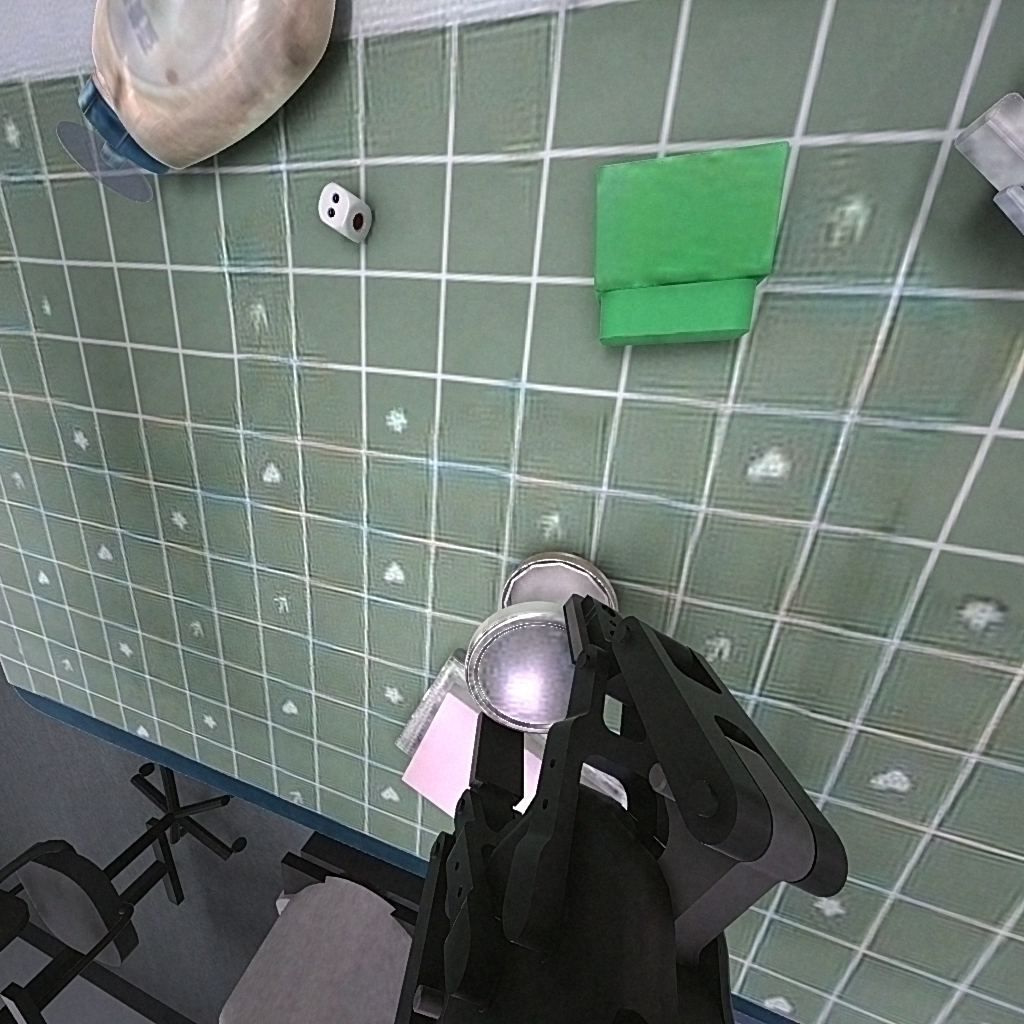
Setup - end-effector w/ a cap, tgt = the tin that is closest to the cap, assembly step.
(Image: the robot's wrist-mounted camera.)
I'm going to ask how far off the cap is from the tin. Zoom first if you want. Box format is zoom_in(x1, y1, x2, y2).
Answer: zoom_in(400, 500, 710, 810)
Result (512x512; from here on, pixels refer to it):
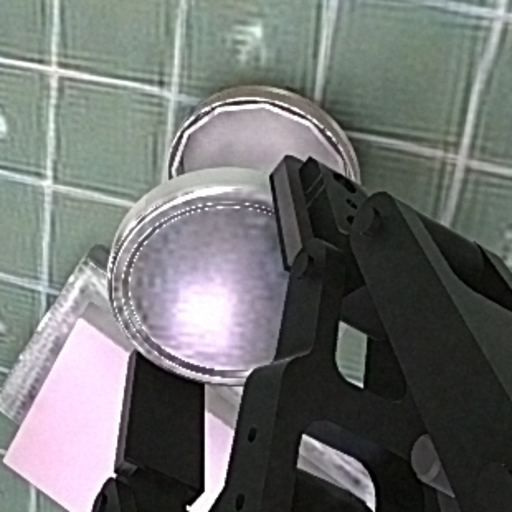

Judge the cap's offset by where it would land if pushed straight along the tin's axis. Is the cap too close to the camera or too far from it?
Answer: Too far

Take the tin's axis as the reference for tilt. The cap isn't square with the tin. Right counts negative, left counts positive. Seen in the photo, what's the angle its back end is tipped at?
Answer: -14°
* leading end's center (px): (229, 270)
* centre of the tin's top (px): (257, 187)
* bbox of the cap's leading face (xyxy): [110, 167, 351, 362]
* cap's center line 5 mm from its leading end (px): (229, 283)
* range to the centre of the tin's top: 22.2 cm
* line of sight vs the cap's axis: 41 degrees
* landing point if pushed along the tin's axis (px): (255, 197)
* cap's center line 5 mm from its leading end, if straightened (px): (225, 282)
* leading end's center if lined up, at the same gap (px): (231, 258)
